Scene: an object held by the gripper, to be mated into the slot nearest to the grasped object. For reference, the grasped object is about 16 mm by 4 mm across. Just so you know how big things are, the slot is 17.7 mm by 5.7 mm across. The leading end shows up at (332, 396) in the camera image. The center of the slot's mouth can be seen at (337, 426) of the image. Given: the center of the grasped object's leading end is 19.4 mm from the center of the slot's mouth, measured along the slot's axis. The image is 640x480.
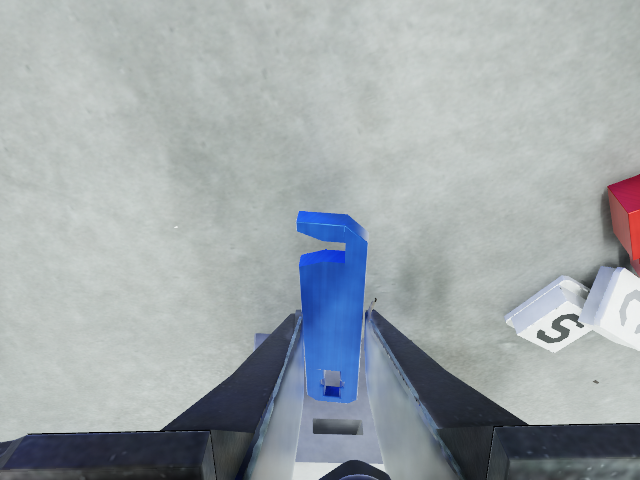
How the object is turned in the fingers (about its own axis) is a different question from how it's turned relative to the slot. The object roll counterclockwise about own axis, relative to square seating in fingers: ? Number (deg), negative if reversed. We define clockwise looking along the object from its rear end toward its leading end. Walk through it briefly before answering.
Across its leading end, its midline runs from (312, 394) to (352, 398)
Square in the fingers, that would run from (312, 397) to (352, 396)
So it's rolled about 8° clockwise
Answer: -8
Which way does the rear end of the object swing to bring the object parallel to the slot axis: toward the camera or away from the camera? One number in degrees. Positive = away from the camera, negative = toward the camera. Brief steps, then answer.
Leading end at (332, 396)
50 mm back along its center line: (332, 297)
If it were straight, that would be at (356, 293)
The difference has a component of 8.6 px toward the camera
At about 2.89 px/mm, that's 8.6 / 2.89 = 3.0 mm
Its rear end leans asin(3.0 / 50) = 3° that way, so its leading end points away from the camera
Answer: 3
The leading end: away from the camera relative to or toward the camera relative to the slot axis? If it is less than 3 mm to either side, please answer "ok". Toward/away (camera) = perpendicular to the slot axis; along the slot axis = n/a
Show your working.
Leading end at (332, 396), slot at (337, 426)
Gap along the axis ≈ 19.4 mm
Pushed straight in, it lands at (325, 426)
Its miss has a component of 2.9 px toward the camera
Scale that way ≈ 2.66 px/mm
Offset = 2.9 / 2.66 = 1.1 mm
Answer: ok
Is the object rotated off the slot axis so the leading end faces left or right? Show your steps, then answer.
Leading end at (332, 396)
50 mm back along its center line: (332, 297)
If it were straight, that would be at (356, 293)
The difference has a component of 21.6 px left
At about 3.9 px/mm, that's 21.6 / 3.9 = 5.5 mm
Its rear end leans asin(5.5 / 50) = 6° that way, so its leading end points right
Answer: right
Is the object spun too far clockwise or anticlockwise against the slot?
clockwise
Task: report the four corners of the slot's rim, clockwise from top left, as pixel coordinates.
(312, 418), (362, 419), (363, 435), (312, 433)
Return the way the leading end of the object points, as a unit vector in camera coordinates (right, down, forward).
[0.02, 0.72, 0.69]
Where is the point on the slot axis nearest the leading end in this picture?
(345, 397)
